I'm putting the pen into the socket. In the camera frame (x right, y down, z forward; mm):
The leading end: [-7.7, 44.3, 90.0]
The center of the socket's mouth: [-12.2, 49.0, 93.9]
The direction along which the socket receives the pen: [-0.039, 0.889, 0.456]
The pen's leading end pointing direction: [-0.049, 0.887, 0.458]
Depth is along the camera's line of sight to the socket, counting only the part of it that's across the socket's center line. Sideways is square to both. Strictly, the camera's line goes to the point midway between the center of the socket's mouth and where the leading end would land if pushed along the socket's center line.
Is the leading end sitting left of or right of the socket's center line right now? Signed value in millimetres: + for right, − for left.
4.1
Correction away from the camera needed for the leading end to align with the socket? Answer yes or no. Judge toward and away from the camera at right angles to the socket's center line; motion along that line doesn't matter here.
yes
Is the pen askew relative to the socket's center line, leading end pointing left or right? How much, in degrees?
1° left
